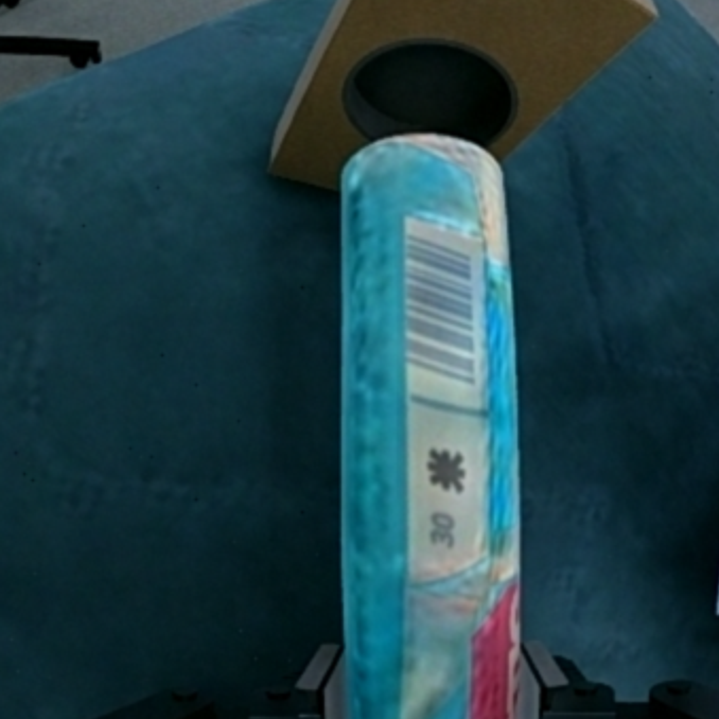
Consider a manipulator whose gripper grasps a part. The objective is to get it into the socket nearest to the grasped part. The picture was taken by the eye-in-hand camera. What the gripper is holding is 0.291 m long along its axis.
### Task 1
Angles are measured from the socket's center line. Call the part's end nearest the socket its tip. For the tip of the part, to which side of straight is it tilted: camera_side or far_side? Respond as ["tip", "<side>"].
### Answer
["tip", "camera_side"]
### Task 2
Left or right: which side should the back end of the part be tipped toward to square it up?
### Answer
Left
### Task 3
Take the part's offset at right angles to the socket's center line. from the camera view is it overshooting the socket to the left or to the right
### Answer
to the left
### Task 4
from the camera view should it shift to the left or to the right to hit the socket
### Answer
to the right
